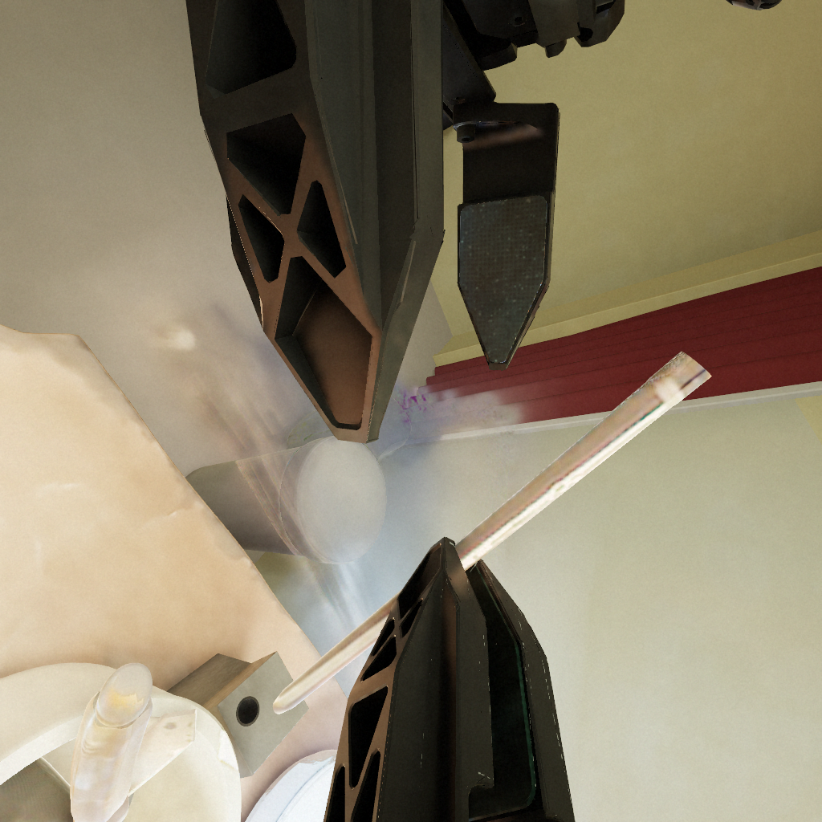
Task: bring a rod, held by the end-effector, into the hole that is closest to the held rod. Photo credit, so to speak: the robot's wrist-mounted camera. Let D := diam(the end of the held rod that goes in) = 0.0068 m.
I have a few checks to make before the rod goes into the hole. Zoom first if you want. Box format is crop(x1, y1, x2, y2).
crop(180, 650, 350, 820)
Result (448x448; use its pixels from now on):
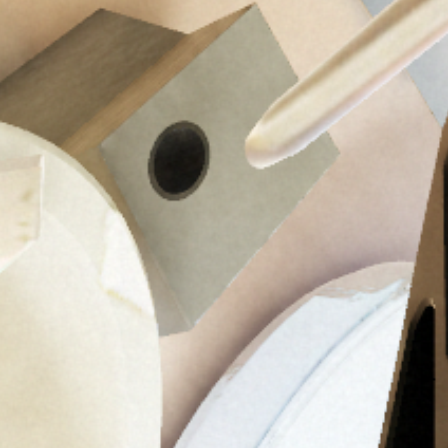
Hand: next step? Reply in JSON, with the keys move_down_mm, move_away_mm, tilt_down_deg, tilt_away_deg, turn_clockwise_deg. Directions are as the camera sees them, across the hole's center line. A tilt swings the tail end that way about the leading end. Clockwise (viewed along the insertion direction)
{"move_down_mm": -2.1, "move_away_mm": 5.2, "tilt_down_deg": 10, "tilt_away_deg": 2, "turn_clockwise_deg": 0}
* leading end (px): (260, 147)
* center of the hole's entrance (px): (179, 160)
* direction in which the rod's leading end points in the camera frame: [-0.61, 0.68, 0.40]
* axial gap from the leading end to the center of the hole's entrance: 31.9 mm
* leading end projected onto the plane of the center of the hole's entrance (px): (148, 187)
